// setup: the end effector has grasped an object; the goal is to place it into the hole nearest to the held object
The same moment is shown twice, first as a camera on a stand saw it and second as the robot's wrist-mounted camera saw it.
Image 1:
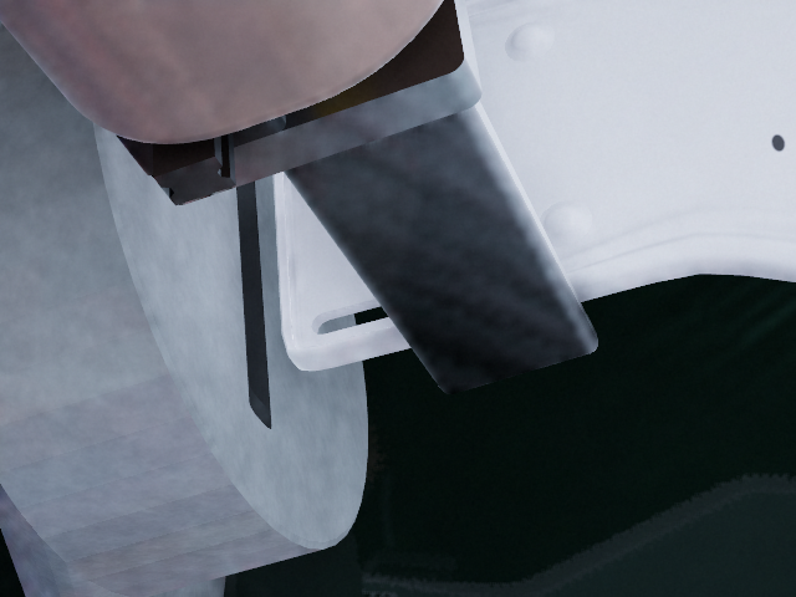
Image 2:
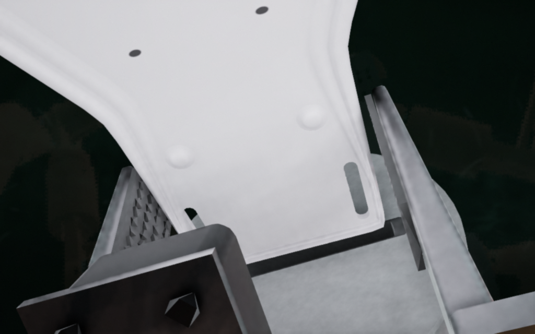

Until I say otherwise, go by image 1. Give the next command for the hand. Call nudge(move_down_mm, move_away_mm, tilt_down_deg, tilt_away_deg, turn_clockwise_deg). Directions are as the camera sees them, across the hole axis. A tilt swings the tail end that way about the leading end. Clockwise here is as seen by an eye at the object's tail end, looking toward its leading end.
nudge(1.5, 1.8, 0, 0, -1)
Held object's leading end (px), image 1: (280, 216)
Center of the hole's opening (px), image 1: (249, 235)
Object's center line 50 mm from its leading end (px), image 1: (547, 130)
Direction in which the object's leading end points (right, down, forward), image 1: [-0.93, 0.28, 0.24]
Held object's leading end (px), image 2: (293, 246)
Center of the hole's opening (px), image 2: (298, 254)
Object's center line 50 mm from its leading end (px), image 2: (244, 136)
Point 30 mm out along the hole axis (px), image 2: (271, 196)
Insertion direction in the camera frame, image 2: [0.33, 0.74, 0.59]
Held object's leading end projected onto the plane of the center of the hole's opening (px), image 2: (299, 259)
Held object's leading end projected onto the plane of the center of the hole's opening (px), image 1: (243, 227)
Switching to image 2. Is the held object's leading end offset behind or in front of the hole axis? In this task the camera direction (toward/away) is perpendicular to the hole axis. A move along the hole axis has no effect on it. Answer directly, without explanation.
In front
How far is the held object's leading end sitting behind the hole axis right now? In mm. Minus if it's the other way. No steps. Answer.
-2.3
